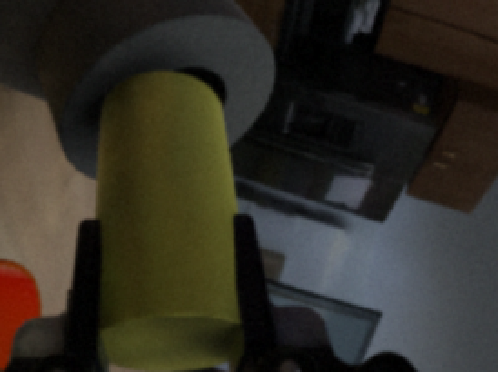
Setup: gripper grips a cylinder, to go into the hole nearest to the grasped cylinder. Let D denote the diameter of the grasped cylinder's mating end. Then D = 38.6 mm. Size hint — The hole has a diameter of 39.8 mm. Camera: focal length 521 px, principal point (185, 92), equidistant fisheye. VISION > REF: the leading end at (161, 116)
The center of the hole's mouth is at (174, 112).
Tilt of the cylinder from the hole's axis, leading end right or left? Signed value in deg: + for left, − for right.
-18
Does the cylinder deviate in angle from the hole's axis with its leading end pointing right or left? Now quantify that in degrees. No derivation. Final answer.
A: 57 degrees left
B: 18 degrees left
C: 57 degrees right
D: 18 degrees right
D
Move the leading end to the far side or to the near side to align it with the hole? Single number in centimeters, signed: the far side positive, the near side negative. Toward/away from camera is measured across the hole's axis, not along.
1.1
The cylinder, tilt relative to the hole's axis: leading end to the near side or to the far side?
far side
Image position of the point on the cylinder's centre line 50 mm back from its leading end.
(167, 257)
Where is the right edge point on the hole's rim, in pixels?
(225, 84)
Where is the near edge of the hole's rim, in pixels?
(155, 77)
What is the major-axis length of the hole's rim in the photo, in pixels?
116 px
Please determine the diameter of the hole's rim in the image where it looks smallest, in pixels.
73 px
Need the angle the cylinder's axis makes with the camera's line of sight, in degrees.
45 degrees
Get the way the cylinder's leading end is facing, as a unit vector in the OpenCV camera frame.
[-0.06, -0.68, 0.73]
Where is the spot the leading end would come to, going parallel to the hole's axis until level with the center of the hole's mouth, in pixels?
(153, 100)
